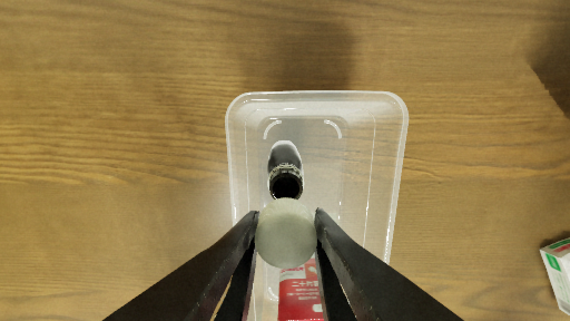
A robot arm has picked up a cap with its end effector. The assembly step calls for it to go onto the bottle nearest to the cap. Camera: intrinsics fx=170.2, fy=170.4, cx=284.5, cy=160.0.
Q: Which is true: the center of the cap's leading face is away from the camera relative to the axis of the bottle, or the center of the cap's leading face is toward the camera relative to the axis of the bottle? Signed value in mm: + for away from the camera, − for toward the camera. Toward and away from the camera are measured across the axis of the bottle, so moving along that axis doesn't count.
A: 7
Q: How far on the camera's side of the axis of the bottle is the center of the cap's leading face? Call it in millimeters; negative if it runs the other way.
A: -7
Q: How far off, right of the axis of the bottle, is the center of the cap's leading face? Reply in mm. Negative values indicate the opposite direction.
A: 0
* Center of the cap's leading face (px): (286, 223)
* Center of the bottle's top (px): (286, 189)
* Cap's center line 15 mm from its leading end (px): (285, 241)
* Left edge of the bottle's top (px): (269, 189)
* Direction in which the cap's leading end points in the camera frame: [0.01, -0.19, 0.98]
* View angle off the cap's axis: 31°
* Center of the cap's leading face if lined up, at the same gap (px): (286, 212)
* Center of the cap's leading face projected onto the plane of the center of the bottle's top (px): (285, 197)
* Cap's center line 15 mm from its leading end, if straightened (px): (286, 242)
